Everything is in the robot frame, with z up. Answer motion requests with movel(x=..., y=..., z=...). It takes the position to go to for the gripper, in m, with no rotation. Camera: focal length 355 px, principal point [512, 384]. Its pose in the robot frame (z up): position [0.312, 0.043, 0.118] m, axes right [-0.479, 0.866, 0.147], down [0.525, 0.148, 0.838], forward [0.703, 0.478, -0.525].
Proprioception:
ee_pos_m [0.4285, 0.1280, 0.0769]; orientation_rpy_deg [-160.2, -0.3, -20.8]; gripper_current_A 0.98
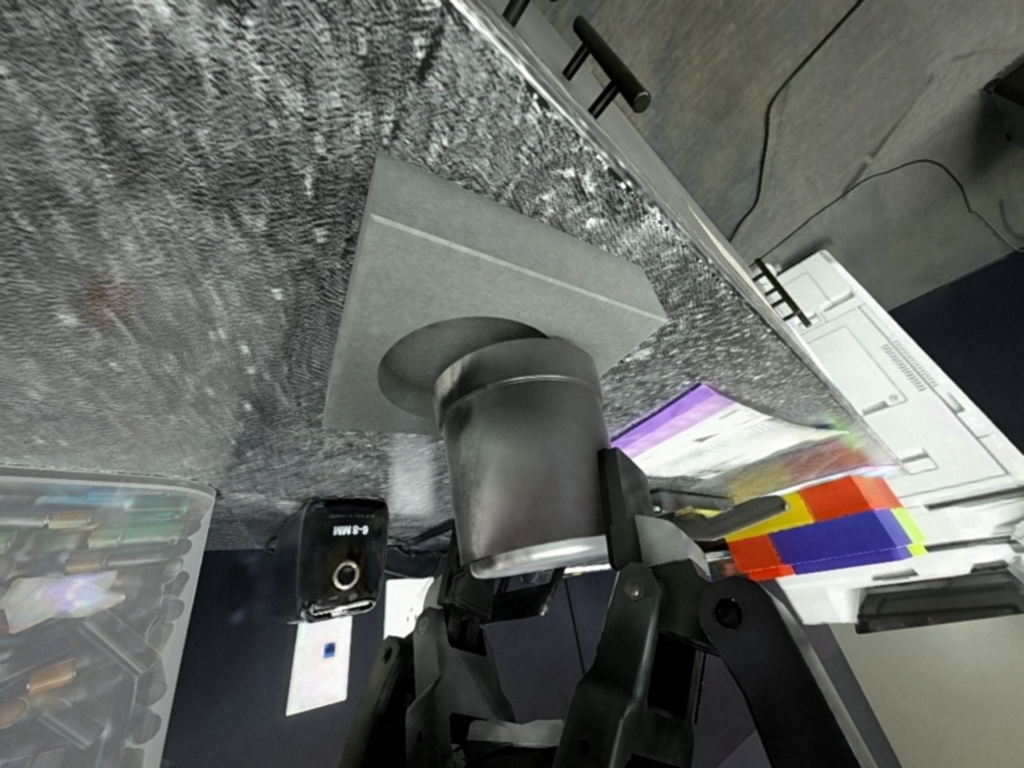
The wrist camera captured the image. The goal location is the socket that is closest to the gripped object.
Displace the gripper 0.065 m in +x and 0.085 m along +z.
movel(x=0.4935, y=0.1280, z=0.1619)
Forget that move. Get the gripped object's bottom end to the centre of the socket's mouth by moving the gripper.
movel(x=0.4308, y=0.1079, z=0.0736)
